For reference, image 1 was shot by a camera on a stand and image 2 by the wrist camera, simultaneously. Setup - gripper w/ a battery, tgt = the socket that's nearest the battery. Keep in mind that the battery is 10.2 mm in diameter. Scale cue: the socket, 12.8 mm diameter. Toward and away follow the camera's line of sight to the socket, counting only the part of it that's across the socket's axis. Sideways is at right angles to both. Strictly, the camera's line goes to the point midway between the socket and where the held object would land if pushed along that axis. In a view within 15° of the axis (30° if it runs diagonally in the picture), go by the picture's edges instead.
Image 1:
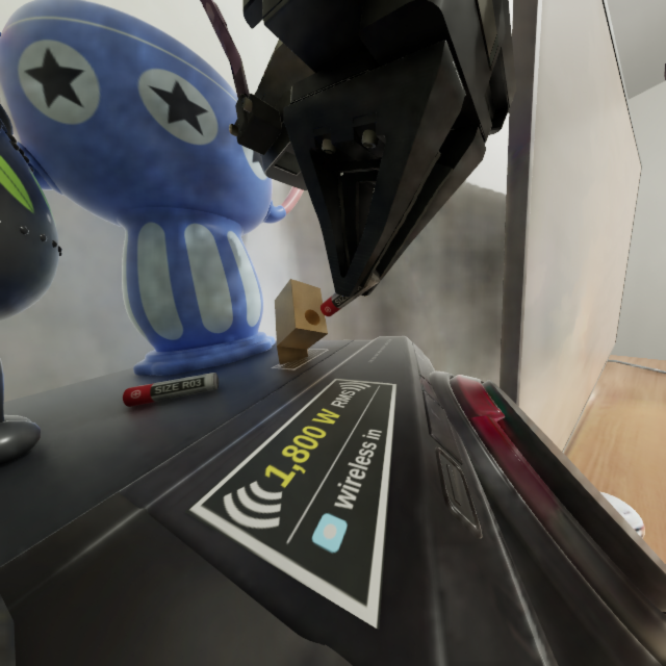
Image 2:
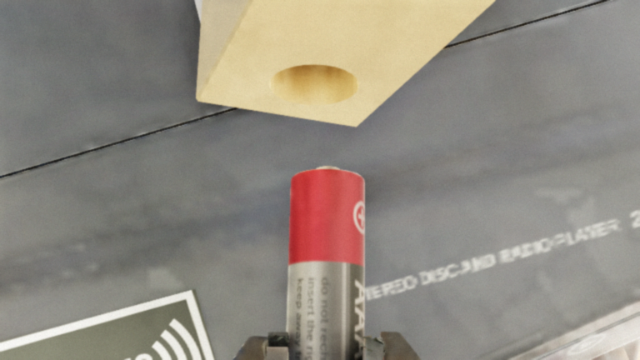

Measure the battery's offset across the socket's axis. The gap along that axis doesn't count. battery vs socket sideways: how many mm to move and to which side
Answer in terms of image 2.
2 mm, left

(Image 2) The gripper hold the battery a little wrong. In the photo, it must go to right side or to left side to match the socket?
Left side

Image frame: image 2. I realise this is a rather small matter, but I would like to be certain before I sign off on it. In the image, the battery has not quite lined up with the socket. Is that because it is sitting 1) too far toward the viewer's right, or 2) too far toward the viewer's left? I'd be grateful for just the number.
1

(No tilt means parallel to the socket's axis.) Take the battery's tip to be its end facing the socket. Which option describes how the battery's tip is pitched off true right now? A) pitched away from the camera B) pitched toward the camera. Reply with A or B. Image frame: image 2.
B

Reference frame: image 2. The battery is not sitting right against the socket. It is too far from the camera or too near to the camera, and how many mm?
Too far from the camera, by 2 mm.

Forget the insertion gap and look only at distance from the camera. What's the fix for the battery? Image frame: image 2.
Move it toward the camera.

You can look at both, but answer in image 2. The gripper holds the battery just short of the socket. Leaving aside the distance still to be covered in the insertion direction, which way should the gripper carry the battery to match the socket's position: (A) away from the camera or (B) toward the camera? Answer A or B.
B
